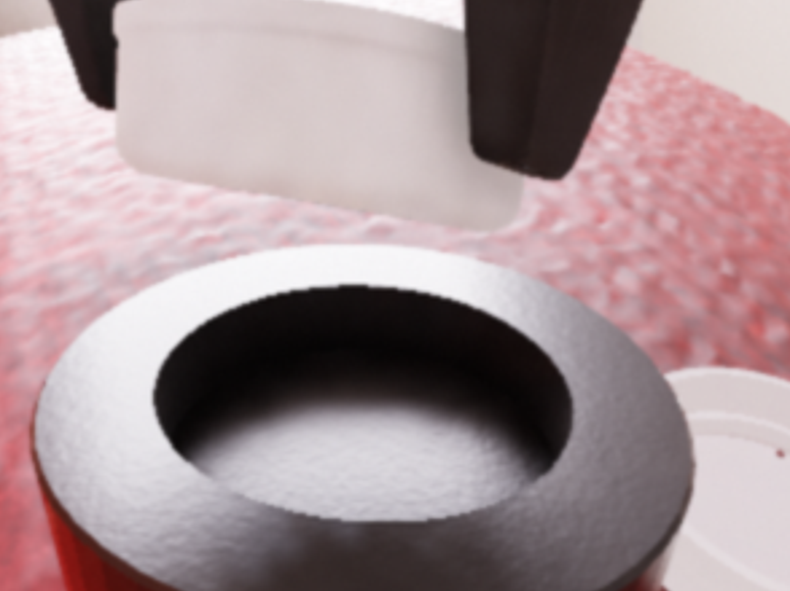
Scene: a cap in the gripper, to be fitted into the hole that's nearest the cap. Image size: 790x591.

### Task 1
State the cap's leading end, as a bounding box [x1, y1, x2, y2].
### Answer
[116, 167, 512, 237]
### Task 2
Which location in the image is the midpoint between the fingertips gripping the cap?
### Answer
(312, 131)
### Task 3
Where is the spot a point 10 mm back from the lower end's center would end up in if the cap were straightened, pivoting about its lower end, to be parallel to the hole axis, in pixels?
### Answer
(304, 78)
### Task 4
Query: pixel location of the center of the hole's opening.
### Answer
(363, 380)
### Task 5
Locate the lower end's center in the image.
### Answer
(315, 193)
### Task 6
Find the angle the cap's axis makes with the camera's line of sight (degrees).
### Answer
87
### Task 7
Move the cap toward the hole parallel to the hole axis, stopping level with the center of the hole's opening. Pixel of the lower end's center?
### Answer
(325, 364)
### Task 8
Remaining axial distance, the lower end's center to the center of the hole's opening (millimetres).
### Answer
17 mm
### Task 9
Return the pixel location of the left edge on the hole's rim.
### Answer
(155, 378)
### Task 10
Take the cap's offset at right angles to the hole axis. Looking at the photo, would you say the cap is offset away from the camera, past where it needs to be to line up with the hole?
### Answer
Yes
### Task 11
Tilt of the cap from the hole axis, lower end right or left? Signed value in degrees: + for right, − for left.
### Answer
-11
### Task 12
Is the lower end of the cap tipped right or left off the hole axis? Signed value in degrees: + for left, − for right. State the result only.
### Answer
11
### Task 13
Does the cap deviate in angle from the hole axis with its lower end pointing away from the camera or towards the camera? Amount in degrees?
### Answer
18° towards
